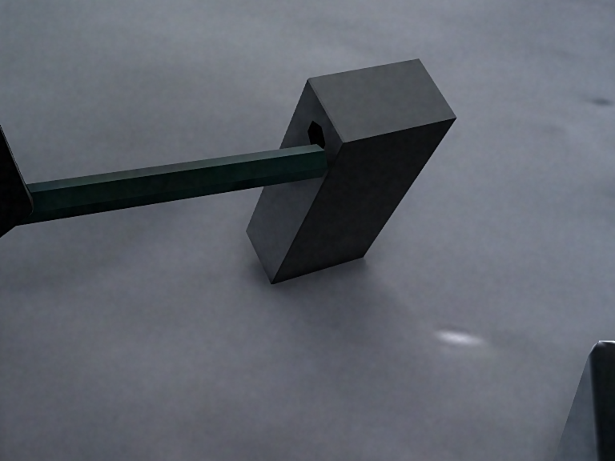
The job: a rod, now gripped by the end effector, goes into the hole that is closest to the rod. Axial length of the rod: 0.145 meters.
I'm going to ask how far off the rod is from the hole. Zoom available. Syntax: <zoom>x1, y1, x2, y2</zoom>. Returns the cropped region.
<zoom>220, 90, 400, 270</zoom>
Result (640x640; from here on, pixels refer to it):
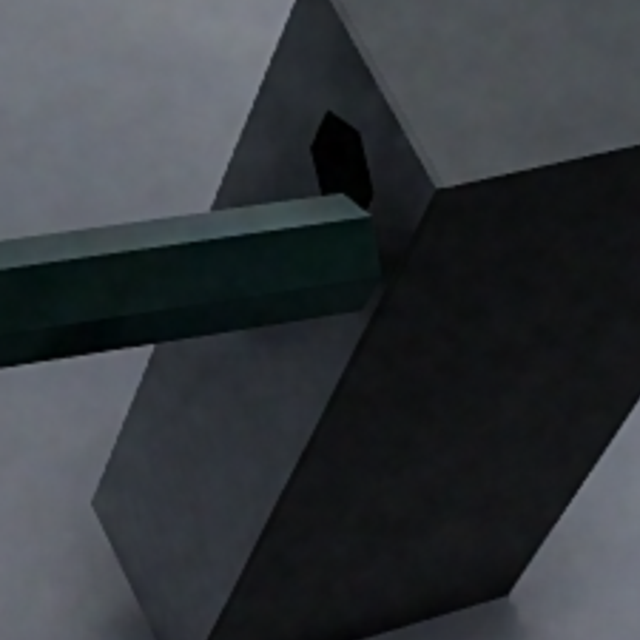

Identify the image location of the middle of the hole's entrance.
(341, 170)

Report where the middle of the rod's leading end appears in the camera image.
(352, 252)

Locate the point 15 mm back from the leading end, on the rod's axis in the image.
(150, 282)

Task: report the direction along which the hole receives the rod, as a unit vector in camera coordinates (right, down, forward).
[0.86, -0.24, 0.44]

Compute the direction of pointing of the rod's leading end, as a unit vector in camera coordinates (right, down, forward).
[0.88, -0.17, 0.44]

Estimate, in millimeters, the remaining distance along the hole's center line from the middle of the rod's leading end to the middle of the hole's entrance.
2.9 mm

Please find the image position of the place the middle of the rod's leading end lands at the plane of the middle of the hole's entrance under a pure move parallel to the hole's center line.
(390, 243)

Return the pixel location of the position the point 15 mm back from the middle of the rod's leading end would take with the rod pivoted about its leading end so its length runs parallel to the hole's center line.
(154, 297)

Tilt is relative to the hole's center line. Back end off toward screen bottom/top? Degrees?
Toward screen top, 4°

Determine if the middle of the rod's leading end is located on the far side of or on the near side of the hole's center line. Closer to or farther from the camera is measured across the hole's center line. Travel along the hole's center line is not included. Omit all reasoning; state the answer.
Near side

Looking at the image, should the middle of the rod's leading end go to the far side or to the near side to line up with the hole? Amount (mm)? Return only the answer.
4.5 mm to the far side

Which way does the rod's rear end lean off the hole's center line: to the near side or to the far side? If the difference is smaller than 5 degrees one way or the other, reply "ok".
ok

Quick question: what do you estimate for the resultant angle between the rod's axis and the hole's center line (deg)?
4
